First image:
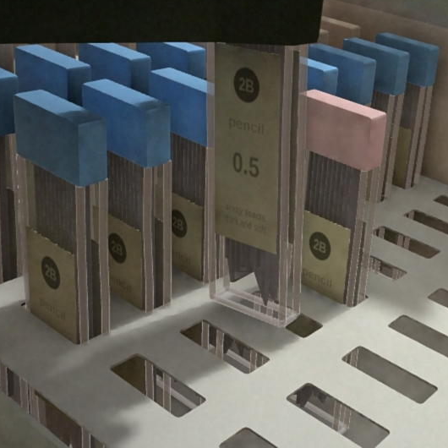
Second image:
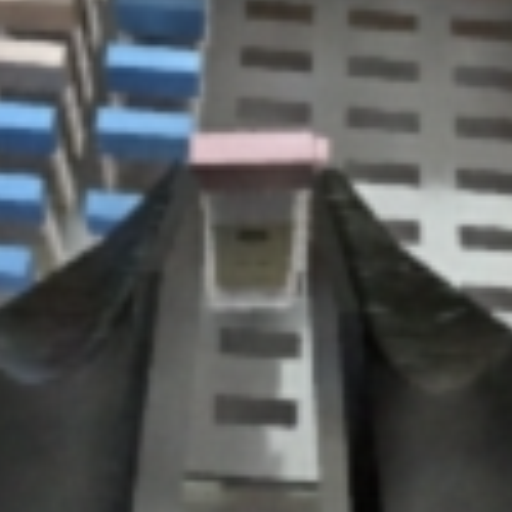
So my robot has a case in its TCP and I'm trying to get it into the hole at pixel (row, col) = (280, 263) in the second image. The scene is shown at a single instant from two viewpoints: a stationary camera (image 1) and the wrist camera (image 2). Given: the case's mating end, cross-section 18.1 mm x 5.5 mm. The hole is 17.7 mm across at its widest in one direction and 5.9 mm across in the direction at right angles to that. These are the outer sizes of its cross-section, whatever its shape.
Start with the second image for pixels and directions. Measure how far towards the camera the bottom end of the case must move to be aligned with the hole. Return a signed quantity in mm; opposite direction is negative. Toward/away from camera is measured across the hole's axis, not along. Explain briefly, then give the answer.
The second image: lower end at [251, 297], hole at [263, 280]
The first image: lower end at [253, 308], hole at [280, 313]
Let g be the gap along the axis, d the offset away from the second image's camera, and s the offset to the right in the second image
s ≈ -1.7 mm
In the second image it looks -4.1 mm out along the axis: 0.32 g + 0.95 d + 0.01 s = -4.1
In the first image it looks 0.8 mm out along the axis: 0.83 g + 0.35 d - 0.43 s = 0.8
Solving: g = 2.2 mm, d = -5.0 mm
So: -5.0
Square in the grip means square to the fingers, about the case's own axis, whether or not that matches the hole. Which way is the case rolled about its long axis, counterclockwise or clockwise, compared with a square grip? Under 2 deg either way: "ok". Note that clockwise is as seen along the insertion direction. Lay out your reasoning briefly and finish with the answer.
Across its lower end, its midline runs from [209, 298] to [293, 296]
Square in the fingers, that would run from [209, 296] to [293, 298]
So it's rolled about 3° counterclockwise
So: Counterclockwise
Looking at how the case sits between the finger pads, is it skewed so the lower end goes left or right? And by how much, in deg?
0 deg
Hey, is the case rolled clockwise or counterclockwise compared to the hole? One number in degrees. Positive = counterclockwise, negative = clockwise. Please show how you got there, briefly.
Across its lower end, its midline runs from [209, 298] to [293, 296]
Matched to the hole, that would run from [209, 294] to [293, 299]
So it's rolled about 5° counterclockwise
So: +5
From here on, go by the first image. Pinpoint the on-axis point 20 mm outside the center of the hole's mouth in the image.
[287, 219]
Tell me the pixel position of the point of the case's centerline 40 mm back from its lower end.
[256, 103]
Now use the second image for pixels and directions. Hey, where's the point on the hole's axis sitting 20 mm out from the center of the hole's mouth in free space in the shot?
[271, 249]
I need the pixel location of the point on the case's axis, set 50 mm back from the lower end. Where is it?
[252, 208]
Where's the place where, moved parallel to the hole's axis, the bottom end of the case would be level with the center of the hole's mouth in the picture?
[250, 300]
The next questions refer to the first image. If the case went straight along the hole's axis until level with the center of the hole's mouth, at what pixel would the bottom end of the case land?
[253, 318]
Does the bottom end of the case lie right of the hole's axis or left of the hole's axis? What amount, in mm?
Left, 5.0 mm
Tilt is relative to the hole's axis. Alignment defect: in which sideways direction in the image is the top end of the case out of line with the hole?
Left
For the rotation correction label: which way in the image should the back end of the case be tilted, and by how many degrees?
Right, 3°
